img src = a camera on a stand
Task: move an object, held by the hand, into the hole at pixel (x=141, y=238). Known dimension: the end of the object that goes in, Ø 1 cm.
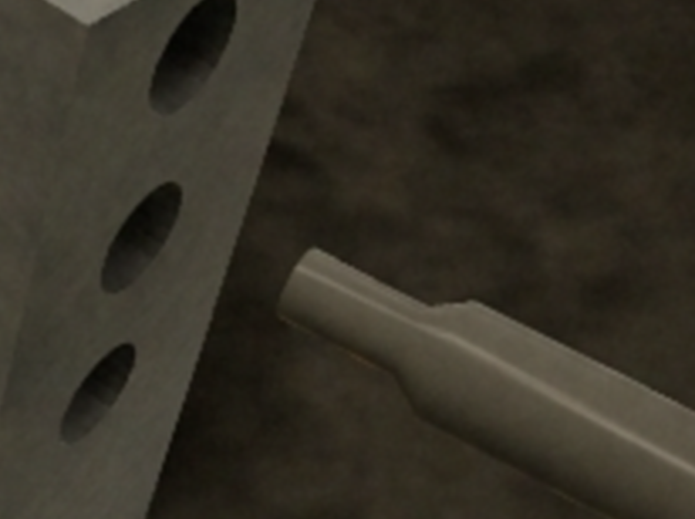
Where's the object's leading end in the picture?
(296, 282)
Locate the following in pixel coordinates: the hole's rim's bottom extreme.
(105, 293)
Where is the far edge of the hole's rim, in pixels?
(160, 249)
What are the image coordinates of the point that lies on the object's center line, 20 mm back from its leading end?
(527, 402)
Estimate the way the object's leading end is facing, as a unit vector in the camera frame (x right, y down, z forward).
[-0.86, -0.45, 0.23]
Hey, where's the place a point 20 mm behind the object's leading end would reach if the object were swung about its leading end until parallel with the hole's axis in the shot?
(514, 422)
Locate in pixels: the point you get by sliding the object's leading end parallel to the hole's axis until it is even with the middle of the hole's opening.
(141, 182)
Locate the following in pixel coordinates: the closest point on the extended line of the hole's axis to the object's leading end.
(289, 334)
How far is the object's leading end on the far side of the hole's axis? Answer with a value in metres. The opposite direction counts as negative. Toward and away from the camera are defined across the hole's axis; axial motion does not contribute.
-0.0071
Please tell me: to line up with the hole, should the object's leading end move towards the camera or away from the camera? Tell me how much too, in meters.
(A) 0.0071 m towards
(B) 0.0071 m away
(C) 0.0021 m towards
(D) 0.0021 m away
B
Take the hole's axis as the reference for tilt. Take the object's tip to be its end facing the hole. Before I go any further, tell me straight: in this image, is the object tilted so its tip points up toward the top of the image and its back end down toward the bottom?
No
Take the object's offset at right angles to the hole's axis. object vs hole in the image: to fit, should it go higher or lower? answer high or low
low
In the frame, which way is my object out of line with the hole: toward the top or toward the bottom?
top
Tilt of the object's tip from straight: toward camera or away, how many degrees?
Toward, 2.8°
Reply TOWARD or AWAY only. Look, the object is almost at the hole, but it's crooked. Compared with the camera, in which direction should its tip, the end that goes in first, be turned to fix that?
AWAY
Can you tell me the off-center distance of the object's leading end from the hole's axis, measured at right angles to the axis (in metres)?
0.0080
